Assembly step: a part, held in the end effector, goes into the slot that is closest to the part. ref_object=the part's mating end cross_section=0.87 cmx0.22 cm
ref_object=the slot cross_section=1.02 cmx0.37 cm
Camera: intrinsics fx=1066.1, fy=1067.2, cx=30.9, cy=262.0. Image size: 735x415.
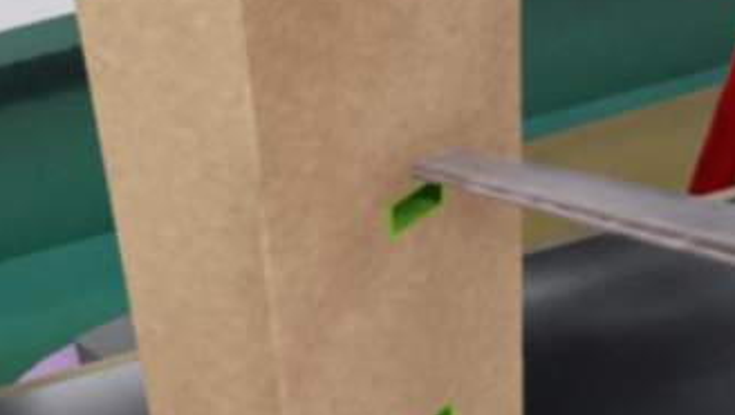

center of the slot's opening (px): (417, 204)
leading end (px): (437, 162)
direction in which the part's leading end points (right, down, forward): [-0.47, -0.27, 0.84]
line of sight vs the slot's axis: 60°
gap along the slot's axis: 4 mm
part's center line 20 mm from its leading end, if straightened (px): (621, 192)

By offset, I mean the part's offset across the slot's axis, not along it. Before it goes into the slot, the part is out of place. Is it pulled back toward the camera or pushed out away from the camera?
Pulled back

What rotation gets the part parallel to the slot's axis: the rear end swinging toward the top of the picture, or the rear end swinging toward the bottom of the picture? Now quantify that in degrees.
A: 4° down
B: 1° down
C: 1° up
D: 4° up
D

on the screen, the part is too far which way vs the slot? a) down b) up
b

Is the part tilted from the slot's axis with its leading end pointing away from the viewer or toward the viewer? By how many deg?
10° away

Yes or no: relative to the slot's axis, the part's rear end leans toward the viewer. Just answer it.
yes

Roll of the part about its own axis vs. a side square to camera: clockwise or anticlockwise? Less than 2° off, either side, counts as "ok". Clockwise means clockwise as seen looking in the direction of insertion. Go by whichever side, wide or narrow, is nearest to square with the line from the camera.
anticlockwise

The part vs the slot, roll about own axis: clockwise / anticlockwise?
clockwise

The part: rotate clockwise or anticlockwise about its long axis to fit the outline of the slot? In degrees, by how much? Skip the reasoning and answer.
9° anticlockwise
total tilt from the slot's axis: 11°
